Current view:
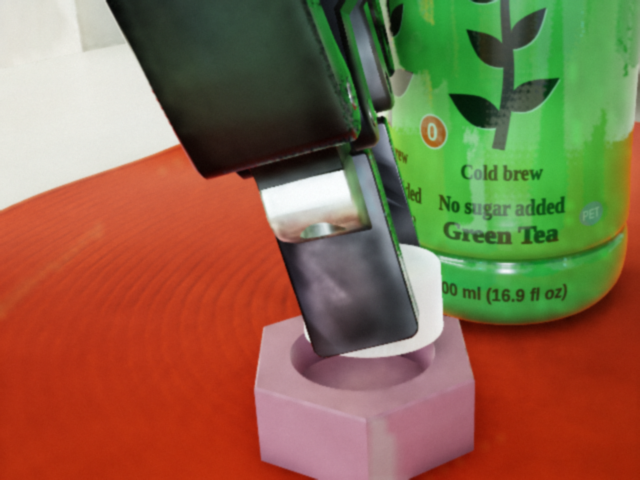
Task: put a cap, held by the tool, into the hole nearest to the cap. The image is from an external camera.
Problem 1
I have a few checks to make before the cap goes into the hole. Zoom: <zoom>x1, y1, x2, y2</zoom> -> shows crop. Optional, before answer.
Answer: <zoom>240, 160, 560, 480</zoom>
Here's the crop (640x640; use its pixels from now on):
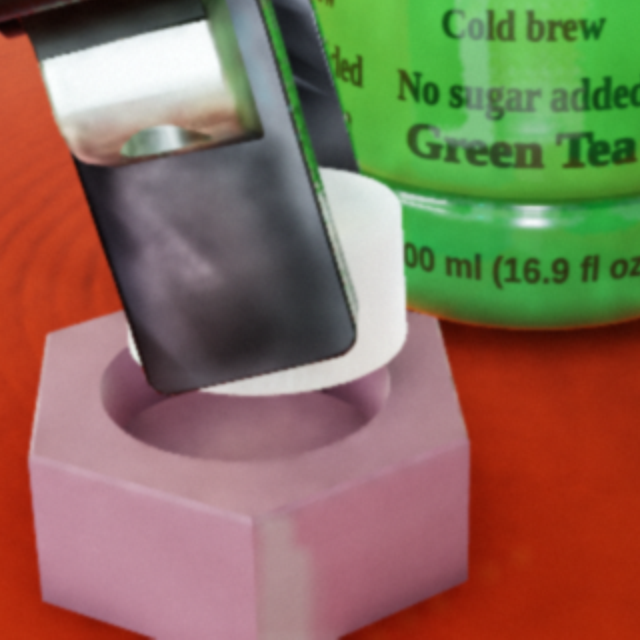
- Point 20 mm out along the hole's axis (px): [237, 218]
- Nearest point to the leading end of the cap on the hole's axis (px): [242, 347]
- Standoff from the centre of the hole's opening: 4 mm
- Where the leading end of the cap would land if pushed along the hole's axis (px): [268, 376]
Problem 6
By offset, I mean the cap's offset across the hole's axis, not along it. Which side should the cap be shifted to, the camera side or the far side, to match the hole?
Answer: The camera side, 1 mm.
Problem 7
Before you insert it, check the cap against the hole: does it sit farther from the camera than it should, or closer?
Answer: Farther
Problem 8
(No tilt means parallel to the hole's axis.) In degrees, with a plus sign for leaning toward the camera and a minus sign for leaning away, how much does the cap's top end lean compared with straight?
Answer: -7°
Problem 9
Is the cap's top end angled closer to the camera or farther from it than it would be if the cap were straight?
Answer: It's angled farther from the camera.
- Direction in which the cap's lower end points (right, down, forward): [0.07, 0.96, 0.28]
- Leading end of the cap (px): [267, 342]
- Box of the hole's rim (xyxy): [100, 312, 390, 461]
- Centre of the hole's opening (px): [244, 381]
